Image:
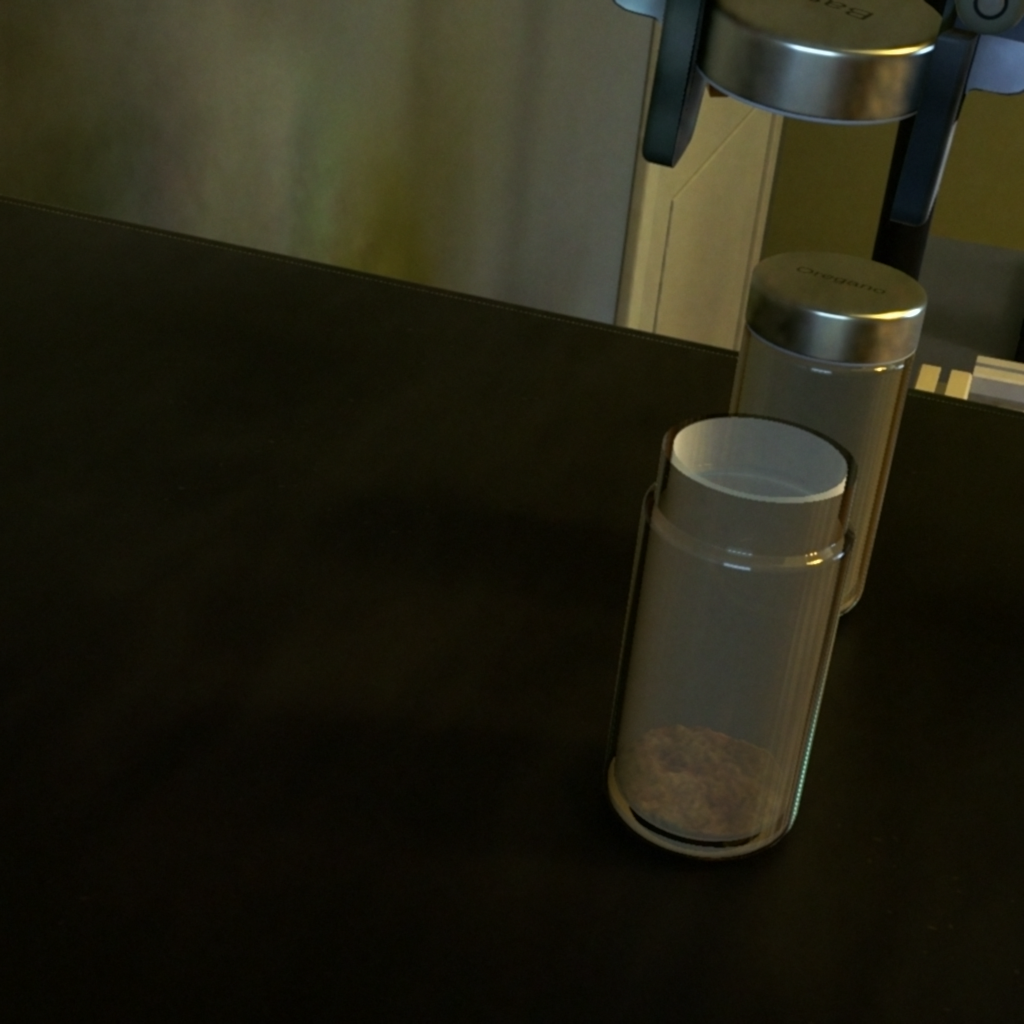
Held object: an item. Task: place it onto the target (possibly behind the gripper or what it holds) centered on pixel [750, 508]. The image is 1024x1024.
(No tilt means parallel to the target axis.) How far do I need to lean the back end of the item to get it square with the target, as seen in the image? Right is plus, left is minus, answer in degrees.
-2°
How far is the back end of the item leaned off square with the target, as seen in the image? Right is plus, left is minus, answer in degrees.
2°
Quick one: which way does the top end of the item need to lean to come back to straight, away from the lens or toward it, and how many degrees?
Away from the lens, 6°
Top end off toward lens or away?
toward
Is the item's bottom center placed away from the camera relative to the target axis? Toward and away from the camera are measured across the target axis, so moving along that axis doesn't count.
Yes
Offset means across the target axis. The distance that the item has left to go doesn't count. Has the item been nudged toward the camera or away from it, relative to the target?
Away from it
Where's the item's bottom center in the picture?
(811, 77)
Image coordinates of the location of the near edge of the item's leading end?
(802, 120)
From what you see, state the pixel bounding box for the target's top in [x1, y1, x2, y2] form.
[647, 460, 854, 561]
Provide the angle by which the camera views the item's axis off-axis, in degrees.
70°
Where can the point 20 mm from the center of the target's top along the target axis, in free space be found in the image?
(766, 420)
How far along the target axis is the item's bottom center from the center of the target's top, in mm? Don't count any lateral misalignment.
86 mm
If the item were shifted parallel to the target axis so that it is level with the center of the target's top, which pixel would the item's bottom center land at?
(739, 485)
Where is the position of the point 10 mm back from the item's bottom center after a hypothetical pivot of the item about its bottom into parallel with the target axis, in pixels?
(821, 22)
